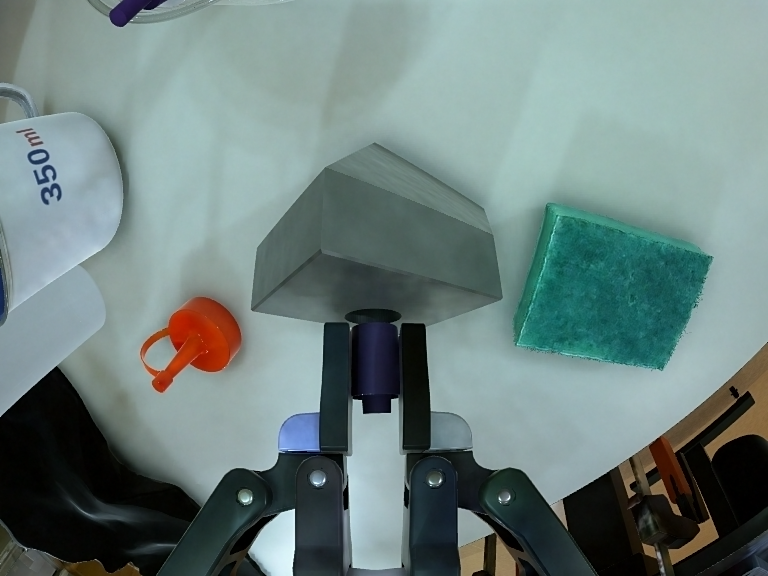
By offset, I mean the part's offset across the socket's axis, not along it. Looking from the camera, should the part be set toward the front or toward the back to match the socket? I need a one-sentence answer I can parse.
It should be set toward the front.
